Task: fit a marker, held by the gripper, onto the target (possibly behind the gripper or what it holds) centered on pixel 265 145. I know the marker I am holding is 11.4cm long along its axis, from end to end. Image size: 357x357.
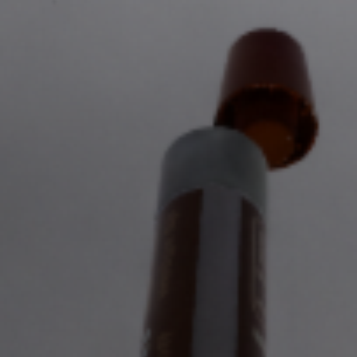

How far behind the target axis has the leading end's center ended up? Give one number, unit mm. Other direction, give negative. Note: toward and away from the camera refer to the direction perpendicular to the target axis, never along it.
-2.5

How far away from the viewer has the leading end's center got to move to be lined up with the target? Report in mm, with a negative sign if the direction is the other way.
2.5

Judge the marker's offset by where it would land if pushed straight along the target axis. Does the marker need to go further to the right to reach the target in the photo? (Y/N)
Y
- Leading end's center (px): (214, 171)
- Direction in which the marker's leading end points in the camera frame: [0.06, -0.49, 0.87]
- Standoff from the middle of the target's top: 11.8 mm
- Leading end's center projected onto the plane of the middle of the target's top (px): (216, 131)
